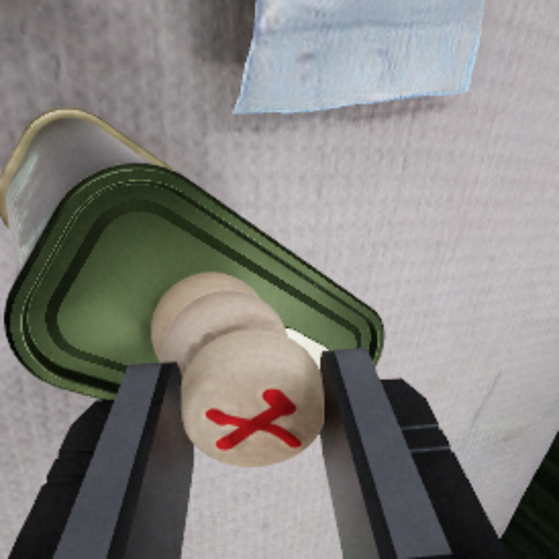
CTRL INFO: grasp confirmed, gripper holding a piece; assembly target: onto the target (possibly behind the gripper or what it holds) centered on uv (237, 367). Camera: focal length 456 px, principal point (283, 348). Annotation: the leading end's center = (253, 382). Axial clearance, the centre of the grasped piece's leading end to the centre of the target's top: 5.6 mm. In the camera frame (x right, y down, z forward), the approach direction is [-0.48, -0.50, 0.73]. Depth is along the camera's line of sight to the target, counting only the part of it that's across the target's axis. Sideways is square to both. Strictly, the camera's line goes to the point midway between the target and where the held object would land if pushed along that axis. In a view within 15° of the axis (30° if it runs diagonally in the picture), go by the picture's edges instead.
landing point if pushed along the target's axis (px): (240, 365)
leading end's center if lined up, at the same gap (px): (250, 384)

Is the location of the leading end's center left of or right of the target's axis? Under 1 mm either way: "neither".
neither

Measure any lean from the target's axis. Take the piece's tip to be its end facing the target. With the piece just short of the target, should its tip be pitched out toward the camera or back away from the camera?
Out toward the camera

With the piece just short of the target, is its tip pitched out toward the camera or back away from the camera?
Back away from the camera

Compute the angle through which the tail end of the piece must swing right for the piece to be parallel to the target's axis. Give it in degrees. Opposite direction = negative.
21
